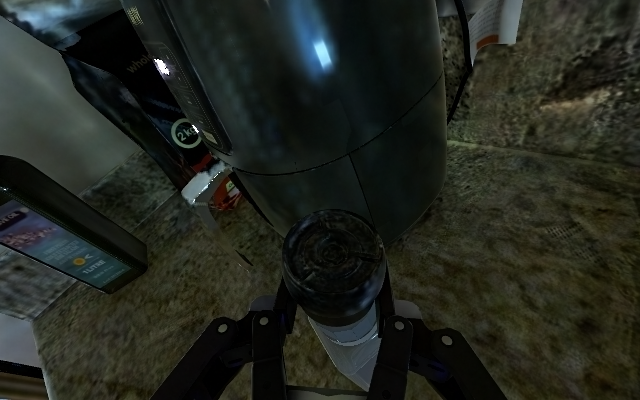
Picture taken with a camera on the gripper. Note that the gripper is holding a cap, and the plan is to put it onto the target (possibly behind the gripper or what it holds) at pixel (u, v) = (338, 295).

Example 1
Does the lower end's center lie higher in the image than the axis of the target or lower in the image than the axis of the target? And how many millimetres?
Higher, 3.4 mm

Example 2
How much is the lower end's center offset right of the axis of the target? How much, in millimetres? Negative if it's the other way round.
-0.1

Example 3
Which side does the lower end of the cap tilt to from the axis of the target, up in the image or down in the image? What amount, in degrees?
Down, 2°

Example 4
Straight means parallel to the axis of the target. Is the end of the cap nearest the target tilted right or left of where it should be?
left

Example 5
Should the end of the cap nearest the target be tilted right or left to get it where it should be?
right

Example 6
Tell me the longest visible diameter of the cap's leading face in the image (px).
79 px

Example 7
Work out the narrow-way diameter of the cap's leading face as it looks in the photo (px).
74 px

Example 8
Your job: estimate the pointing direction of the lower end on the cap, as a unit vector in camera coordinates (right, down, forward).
[0.08, 0.69, 0.72]

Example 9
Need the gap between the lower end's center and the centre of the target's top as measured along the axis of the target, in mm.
5.7 mm

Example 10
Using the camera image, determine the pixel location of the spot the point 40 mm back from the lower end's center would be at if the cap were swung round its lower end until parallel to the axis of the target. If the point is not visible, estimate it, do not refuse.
[314, 252]

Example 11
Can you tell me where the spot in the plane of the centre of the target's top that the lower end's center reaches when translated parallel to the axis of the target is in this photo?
[338, 290]

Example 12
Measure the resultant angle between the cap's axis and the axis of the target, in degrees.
13°
